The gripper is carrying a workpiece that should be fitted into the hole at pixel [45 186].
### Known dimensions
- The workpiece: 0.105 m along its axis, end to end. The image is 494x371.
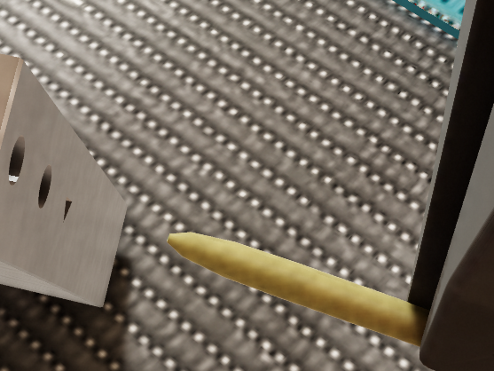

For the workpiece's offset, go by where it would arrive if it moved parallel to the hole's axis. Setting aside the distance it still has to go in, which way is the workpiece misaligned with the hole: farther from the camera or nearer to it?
Farther

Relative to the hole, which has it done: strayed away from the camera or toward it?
away

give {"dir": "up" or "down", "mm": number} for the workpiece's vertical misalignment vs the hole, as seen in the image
{"dir": "down", "mm": 3.8}

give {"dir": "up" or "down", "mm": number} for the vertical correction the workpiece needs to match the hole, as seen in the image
{"dir": "up", "mm": 3.8}

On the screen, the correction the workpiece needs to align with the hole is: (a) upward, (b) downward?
(a) upward

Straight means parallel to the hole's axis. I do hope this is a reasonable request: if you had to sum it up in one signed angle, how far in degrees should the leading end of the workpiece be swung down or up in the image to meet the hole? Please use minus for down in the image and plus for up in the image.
-7°

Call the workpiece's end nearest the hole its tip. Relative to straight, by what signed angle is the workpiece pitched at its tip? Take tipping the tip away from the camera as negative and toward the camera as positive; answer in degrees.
+14°

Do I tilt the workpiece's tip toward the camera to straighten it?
No.

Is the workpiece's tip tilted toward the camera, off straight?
Yes.
